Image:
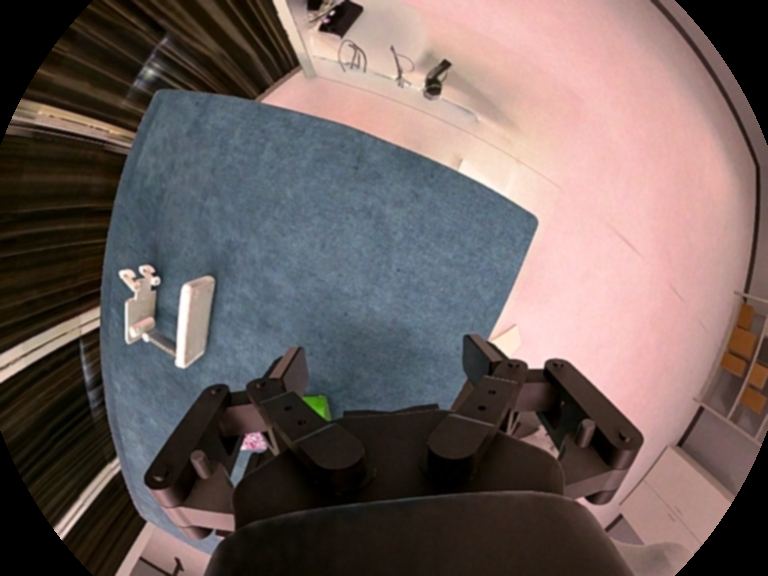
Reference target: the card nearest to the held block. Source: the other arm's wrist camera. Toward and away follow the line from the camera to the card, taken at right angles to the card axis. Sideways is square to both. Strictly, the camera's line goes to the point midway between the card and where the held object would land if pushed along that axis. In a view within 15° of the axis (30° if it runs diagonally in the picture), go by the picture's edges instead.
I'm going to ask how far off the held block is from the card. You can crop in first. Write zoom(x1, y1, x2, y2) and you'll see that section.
zoom(260, 320, 410, 470)
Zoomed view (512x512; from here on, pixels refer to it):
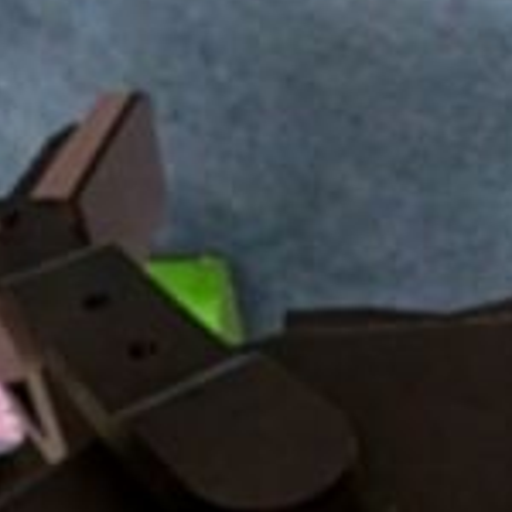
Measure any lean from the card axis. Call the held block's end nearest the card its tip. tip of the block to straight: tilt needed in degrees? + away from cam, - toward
+5°
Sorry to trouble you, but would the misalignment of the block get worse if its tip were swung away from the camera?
No
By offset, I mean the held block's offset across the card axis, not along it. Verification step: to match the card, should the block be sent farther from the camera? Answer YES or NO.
YES
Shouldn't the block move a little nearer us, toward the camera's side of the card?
No
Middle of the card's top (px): [176, 345]
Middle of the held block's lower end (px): [164, 321]
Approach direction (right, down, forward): [-0.04, -0.20, 0.98]
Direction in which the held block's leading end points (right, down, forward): [-0.07, -0.31, 0.95]
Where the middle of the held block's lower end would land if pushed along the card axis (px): [169, 306]
